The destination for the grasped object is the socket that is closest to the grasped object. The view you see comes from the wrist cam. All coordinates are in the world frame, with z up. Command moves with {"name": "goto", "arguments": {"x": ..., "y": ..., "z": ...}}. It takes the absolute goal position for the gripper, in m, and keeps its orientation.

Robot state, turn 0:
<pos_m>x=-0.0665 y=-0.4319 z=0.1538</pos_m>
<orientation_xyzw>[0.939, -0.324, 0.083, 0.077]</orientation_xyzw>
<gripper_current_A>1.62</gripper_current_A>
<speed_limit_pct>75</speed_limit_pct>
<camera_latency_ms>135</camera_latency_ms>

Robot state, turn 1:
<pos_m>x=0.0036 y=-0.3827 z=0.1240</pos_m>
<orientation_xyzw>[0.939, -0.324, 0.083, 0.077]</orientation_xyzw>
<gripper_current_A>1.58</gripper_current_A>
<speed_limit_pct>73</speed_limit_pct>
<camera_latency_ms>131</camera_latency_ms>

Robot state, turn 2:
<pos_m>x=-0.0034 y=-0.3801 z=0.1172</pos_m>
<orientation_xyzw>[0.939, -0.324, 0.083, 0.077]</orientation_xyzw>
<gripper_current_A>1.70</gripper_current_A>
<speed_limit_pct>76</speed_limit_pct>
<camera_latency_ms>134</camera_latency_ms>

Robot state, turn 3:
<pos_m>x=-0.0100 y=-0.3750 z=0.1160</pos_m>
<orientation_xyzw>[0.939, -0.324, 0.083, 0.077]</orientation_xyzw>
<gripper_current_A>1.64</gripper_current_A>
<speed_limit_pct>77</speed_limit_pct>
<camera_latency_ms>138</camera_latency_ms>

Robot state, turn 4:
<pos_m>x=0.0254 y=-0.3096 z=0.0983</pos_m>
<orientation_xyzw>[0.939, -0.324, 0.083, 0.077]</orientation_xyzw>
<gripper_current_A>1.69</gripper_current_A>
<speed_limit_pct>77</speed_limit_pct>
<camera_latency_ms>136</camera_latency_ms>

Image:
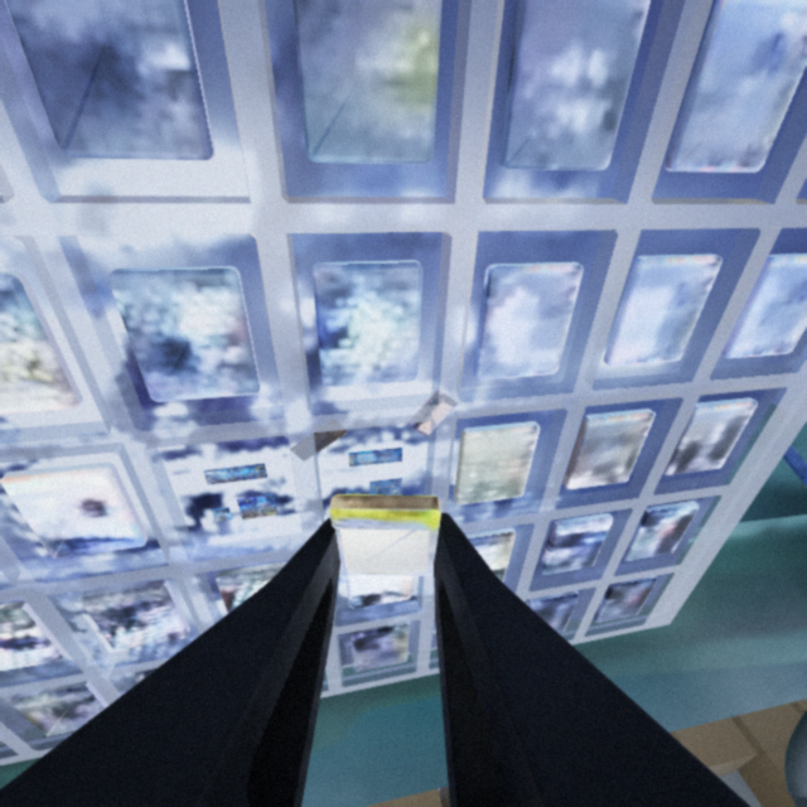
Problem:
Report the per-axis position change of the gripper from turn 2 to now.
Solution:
x=0.0288 y=0.0705 z=-0.0189
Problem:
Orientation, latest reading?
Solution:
[0.939, -0.324, 0.083, 0.077]
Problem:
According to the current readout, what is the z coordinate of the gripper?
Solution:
0.0983 m
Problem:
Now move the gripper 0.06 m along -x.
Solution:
{"name": "goto", "arguments": {"x": -0.0346, "y": -0.3096, "z": 0.0983}}
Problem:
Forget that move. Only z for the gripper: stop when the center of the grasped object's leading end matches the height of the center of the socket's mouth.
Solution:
{"name": "goto", "arguments": {"x": 0.0254, "y": -0.3096, "z": 0.0767}}
